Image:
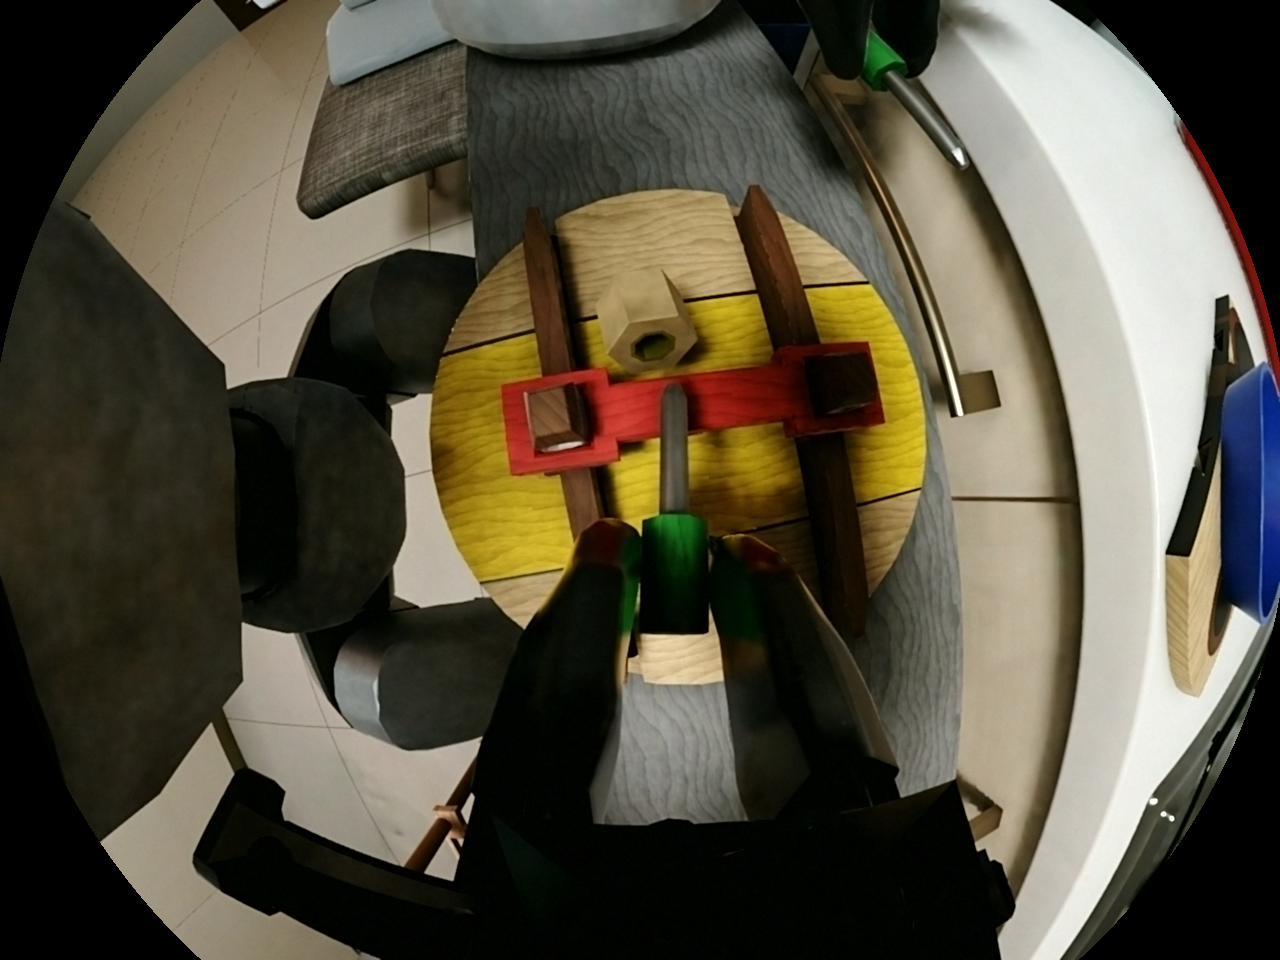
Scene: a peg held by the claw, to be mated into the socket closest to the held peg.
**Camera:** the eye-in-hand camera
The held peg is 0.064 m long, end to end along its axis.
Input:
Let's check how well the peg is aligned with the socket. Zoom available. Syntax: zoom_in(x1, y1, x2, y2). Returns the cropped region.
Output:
zoom_in(550, 310, 770, 530)
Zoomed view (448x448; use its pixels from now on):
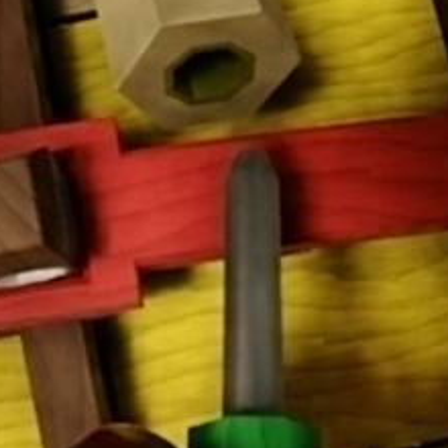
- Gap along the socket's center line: 16.5 mm
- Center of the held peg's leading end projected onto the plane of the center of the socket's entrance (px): [222, 61]
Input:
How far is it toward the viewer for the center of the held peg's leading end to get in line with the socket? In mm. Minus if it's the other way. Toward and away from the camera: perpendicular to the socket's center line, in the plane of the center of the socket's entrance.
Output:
-2.1
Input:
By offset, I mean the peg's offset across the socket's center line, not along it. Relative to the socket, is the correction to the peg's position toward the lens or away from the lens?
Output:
Away from the lens
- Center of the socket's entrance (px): [209, 74]
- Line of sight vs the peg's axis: 56 deg
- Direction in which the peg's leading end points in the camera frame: [0.03, -0.92, 0.38]
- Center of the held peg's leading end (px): [250, 154]
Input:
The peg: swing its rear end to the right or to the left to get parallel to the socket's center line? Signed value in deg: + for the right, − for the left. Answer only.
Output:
13
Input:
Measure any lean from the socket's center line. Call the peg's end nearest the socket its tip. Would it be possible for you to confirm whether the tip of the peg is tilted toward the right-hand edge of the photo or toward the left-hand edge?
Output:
It is tilted toward the right-hand edge.
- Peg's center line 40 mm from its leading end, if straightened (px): [333, 438]
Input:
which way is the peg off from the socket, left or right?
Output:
right
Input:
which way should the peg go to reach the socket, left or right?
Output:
left
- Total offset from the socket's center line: 3.0 mm
